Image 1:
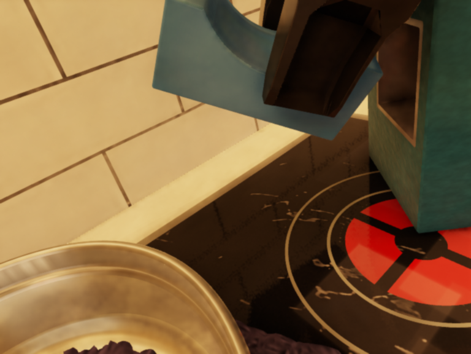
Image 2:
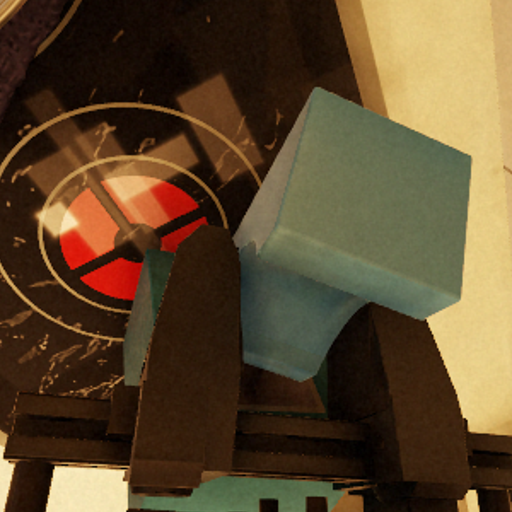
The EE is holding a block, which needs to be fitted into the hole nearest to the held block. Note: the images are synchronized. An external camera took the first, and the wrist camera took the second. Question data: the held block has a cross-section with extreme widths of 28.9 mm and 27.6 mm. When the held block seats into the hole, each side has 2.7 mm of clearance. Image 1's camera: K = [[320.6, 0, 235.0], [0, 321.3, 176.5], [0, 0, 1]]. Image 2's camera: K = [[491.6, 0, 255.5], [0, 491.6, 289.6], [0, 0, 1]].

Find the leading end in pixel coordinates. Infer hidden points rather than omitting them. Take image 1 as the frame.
(347, 84)

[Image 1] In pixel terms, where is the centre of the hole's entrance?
(394, 73)

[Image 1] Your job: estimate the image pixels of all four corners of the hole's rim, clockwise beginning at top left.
(378, 14), (419, 27), (413, 140), (378, 103)

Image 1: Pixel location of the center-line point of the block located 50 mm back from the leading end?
(205, 36)

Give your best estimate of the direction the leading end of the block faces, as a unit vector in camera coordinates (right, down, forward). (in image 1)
[0.95, 0.24, 0.21]

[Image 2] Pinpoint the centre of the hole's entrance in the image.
(245, 357)

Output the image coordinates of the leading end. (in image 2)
(262, 315)

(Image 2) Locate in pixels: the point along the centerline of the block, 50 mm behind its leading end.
(349, 225)

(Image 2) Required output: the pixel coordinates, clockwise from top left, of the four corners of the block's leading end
(224, 251), (322, 288), (301, 383), (193, 346)

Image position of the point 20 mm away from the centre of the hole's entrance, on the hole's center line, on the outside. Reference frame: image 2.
(269, 302)

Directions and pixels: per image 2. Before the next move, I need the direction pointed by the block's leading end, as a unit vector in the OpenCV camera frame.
[-0.28, 0.35, 0.89]

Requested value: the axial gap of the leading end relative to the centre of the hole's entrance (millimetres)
15.3 mm

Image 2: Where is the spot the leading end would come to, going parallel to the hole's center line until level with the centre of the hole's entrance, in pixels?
(244, 356)

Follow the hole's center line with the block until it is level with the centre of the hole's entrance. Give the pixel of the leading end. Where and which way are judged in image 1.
(394, 75)

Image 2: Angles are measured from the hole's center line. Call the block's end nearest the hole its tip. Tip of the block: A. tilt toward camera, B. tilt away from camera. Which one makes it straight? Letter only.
A

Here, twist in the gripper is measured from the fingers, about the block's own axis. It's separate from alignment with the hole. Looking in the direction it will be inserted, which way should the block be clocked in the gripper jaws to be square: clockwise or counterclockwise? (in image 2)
Counterclockwise

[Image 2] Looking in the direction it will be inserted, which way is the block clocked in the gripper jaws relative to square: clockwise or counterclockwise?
Clockwise

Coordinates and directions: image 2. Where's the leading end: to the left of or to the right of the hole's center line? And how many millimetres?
Left, 0.3 mm

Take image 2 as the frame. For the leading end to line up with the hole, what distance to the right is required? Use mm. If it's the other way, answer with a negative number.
+0.3

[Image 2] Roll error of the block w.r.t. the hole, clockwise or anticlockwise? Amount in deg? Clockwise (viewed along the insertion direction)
Clockwise, 18°

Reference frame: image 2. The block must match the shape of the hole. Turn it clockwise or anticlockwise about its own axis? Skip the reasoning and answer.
Anticlockwise

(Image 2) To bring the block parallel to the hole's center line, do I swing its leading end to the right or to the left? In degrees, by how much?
Right, 9°

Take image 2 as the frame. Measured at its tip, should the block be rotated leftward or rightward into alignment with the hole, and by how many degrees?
Rightward, 9°
